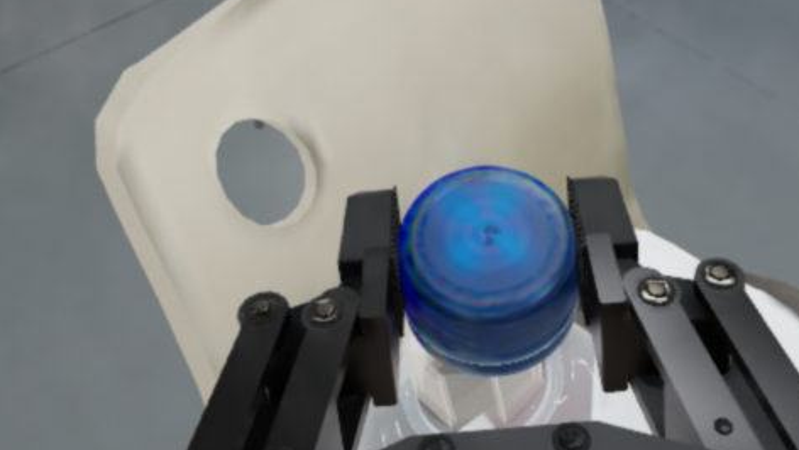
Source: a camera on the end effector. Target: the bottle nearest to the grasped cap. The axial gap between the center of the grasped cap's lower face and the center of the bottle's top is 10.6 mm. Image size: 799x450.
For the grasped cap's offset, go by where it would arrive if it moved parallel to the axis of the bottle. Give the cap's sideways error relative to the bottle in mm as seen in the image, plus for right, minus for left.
+5.1 mm

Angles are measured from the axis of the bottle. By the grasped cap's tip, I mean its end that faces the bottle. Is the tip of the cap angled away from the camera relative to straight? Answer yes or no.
yes

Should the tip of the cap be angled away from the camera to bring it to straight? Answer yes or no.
no

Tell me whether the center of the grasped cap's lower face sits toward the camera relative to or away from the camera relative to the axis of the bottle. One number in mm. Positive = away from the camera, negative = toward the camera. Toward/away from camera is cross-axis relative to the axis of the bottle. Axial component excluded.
-4.1

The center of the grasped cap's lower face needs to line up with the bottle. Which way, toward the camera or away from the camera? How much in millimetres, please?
Away, 4.1 mm

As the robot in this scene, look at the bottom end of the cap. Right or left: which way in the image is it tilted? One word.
left

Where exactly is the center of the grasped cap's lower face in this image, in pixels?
[490, 292]

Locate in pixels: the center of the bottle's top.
[467, 320]

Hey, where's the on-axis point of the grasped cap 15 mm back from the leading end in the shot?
[487, 241]

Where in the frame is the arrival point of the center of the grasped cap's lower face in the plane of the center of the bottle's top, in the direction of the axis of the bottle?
[498, 331]

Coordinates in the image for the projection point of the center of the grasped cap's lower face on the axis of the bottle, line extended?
[458, 281]
